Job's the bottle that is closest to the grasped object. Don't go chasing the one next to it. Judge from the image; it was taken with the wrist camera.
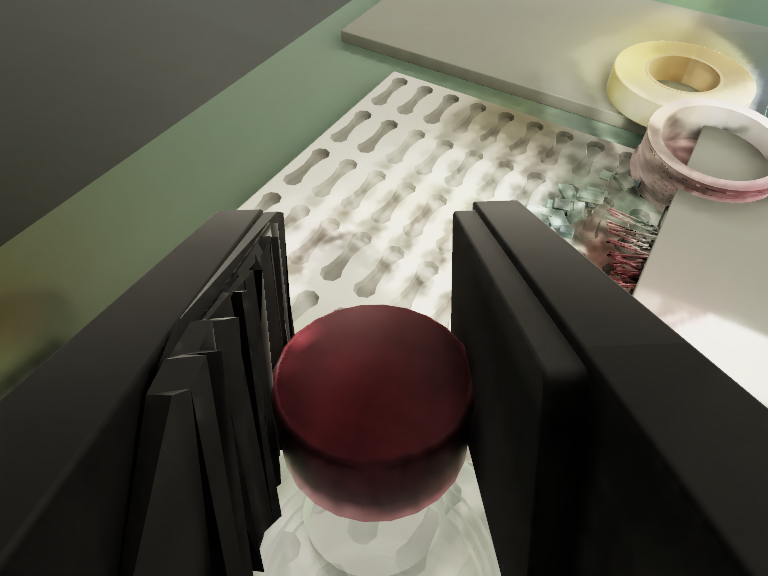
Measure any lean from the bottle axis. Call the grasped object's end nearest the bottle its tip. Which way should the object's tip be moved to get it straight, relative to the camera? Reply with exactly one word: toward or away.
away

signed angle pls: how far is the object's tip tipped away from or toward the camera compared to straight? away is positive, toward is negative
-7°

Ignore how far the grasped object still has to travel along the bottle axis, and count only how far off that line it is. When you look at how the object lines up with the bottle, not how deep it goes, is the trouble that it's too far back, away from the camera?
Yes
